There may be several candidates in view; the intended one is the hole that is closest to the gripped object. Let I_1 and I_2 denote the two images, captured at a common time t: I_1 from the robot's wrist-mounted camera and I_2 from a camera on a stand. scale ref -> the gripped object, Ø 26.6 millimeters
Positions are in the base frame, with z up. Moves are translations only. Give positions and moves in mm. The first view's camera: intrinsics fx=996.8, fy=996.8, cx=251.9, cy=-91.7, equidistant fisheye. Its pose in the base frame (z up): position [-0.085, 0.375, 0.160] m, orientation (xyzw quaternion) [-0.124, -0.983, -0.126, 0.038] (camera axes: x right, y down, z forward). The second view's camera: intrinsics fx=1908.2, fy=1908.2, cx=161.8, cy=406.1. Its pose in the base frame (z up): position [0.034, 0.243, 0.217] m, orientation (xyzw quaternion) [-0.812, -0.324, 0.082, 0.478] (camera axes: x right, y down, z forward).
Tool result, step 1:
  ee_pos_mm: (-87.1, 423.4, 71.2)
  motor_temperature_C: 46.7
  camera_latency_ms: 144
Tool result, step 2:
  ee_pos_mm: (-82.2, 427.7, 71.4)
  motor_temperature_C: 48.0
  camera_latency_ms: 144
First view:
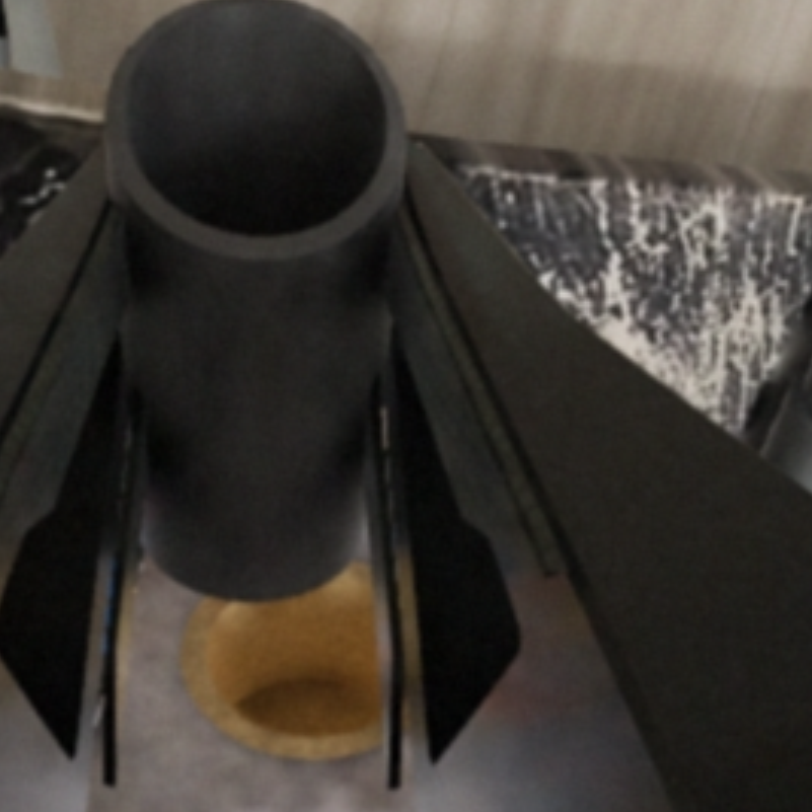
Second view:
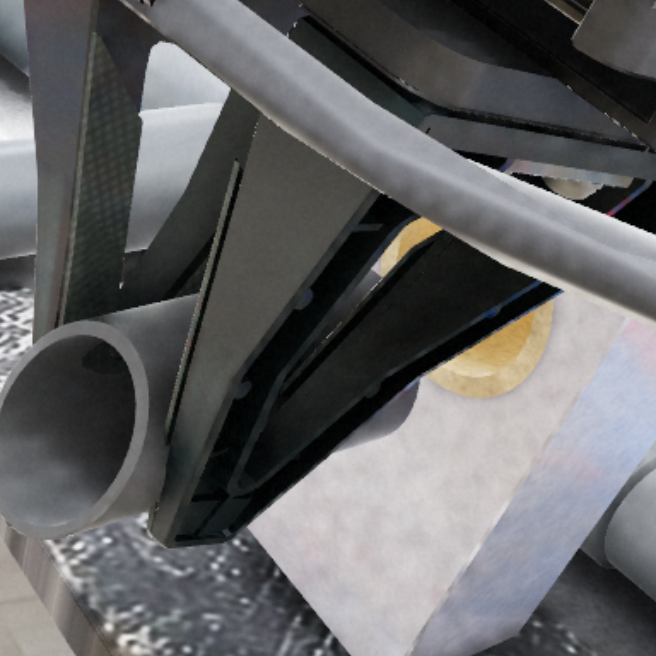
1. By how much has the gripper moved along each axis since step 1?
(4.9, 4.3, 0.2)
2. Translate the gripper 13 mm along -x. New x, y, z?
(-95.2, 427.7, 71.4)
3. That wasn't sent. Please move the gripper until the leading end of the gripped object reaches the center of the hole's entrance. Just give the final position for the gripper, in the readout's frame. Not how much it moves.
(-82.8, 461.1, 70.8)
